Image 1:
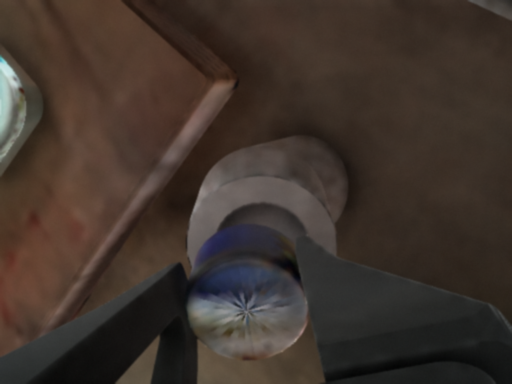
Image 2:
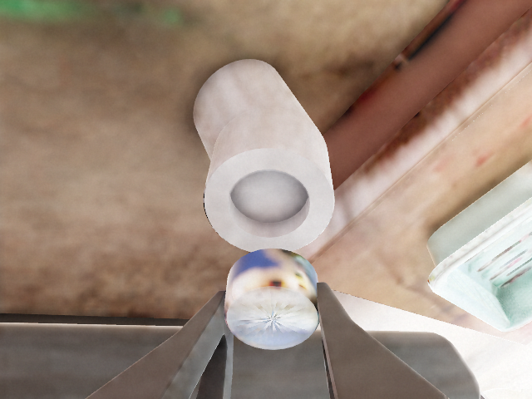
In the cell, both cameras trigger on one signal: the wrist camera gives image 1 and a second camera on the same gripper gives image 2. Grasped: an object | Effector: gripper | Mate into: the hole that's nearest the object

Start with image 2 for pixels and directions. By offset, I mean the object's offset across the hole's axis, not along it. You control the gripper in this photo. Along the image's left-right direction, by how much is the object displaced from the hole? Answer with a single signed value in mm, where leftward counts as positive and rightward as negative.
-2.3 mm

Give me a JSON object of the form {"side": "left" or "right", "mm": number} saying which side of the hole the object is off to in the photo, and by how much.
{"side": "right", "mm": 2.3}

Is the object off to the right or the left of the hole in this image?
The right

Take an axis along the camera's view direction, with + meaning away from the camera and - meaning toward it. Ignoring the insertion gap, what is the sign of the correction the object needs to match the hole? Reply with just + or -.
-
